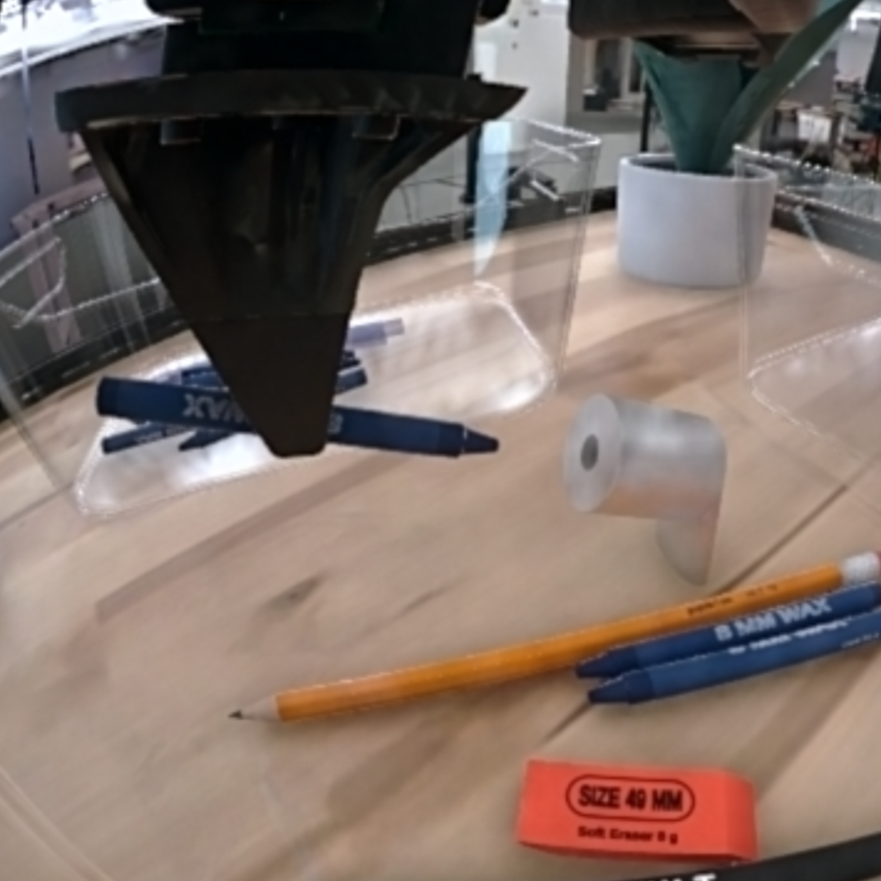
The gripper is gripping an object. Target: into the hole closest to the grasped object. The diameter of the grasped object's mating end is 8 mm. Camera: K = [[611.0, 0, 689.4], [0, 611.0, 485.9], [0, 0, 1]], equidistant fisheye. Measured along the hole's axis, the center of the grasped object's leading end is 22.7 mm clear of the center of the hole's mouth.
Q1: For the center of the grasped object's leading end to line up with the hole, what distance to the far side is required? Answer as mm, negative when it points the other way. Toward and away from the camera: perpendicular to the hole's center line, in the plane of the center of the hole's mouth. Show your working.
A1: Leading end at (498, 445), hole at (589, 452)
Gap along the axis ≈ 22.7 mm
Pushed straight in, it lands at (586, 458)
Its miss has a component of 2.4 px to the far side
Scale that way ≈ 1.93 px/mm
Offset = 2.4 / 1.93 = 1.2 mm
Final answer: -1.2
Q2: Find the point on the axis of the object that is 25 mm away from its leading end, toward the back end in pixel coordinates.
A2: (389, 431)
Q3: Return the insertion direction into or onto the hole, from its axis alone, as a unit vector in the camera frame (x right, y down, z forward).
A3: [0.79, 0.11, 0.61]
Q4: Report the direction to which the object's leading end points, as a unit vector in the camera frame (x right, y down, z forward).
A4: [0.78, 0.09, 0.62]
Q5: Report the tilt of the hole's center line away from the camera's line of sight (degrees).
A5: 62
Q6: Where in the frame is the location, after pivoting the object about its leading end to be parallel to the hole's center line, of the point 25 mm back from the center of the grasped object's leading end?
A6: (389, 430)
